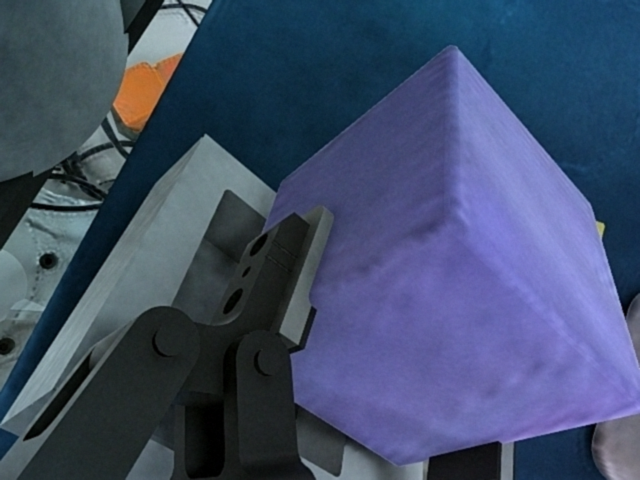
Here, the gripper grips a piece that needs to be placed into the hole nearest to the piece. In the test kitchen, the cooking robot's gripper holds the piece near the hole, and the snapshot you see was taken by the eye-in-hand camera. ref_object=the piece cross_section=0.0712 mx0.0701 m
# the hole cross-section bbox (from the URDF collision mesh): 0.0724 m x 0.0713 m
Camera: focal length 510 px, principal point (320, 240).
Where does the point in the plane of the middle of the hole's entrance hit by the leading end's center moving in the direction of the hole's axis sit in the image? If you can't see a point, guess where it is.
(304, 330)

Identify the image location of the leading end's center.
(334, 315)

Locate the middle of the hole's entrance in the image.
(279, 323)

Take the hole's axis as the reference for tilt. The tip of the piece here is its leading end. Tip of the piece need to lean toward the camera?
Yes

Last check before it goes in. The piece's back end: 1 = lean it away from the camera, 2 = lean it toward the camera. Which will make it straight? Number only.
1

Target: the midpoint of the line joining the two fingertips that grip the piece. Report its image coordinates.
(399, 302)

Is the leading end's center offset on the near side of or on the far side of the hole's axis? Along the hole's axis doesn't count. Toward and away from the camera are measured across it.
Far side

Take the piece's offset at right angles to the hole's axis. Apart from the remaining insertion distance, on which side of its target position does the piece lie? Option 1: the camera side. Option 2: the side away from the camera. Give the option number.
2

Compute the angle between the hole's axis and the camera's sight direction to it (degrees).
46 degrees

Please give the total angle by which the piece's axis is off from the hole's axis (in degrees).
2 degrees
